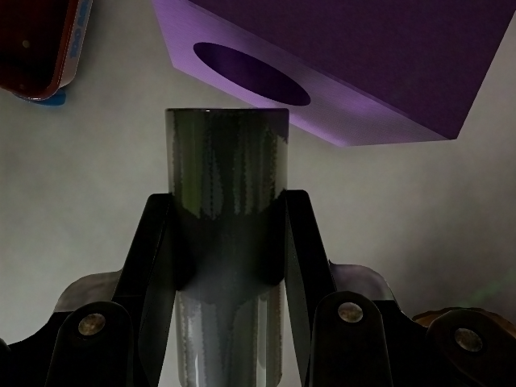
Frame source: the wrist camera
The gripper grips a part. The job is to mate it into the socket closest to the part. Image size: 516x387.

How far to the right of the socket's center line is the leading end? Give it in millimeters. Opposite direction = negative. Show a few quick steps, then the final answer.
Leading end at (227, 107), socket at (252, 77)
Gap along the axis ≈ 10.6 mm
Pushed straight in, it lands at (243, 70)
Its miss has a component of 10.6 px to the left
Scale that way ≈ 3.81 px/mm
Offset = 10.6 / 3.81 = 2.8 mm
Answer: -2.8
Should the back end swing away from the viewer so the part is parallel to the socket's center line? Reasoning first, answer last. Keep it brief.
If it were straight, the part would be seen about 82° from end-on
It's seen about 90° from end-on
Its back end leans 90 - 82 = 8° away from the viewer, so its leading end points toward the viewer
Answer: No
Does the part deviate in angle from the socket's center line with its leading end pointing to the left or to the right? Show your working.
Leading end at (227, 107)
50 mm back along its center line: (229, 282)
If it were straight, that would be at (152, 280)
The difference has a component of 73.8 px to the right
At about 3.56 px/mm, that's 73.8 / 3.56 = 20.7 mm
Its back end leans asin(20.7 / 50) = 24° that way, so its leading end points to the left
Answer: Left
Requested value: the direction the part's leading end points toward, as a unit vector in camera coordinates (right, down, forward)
[0.00, -0.97, -0.23]
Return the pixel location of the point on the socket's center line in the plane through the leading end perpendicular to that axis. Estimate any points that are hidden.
(236, 113)
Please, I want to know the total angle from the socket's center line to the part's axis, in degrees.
26 degrees
